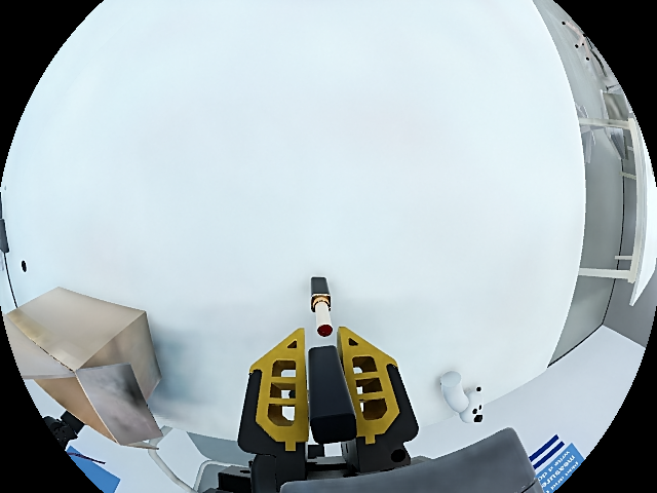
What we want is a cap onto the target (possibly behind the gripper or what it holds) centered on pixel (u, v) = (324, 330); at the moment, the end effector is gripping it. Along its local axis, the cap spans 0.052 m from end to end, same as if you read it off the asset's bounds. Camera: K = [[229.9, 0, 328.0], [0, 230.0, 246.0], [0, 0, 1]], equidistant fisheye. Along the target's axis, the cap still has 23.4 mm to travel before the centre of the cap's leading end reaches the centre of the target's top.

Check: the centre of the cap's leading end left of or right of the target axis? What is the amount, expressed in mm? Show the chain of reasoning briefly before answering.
Leading end at [323, 358], target at [324, 330]
Gap along the axis ≈ 23.4 mm
Pushed straight on, it lands at [320, 335]
Its miss has a component of 4.5 px left
Scale that way ≈ 1.67 px/mm
Offset = 4.5 / 1.67 = 2.7 mm
Answer: left, 2.7 mm

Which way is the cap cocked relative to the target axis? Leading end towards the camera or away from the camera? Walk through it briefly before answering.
If it were straight, the cap would be seen about 38° from end-on
It's seen about 29° from end-on
Its back end leans 38 - 29 = 9° towards the camera, so its leading end points away from the camera
Answer: away

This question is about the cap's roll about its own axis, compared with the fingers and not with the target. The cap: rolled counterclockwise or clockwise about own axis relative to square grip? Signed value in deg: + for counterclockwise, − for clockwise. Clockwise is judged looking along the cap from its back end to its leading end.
+6

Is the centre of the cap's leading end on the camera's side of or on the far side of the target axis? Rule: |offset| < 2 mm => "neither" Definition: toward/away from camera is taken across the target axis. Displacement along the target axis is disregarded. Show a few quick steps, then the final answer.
Leading end at [323, 358], target at [324, 330]
Gap along the axis ≈ 23.4 mm
Pushed straight on, it lands at [320, 335]
Its miss has a component of 4.2 px away from the camera
Scale that way ≈ 1.39 px/mm
Offset = 4.2 / 1.39 = 3.0 mm
Answer: far side
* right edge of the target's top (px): [332, 329]
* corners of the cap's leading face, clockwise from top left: [307, 348], [336, 344], [339, 368], [311, 372]
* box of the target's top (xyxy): [317, 323, 332, 337]
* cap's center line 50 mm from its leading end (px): [333, 426]
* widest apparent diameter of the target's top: 16 px
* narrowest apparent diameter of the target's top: 13 px
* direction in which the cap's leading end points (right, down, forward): [-0.08, -0.01, 1.00]
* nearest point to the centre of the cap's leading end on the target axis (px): [328, 353]
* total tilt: 10 degrees
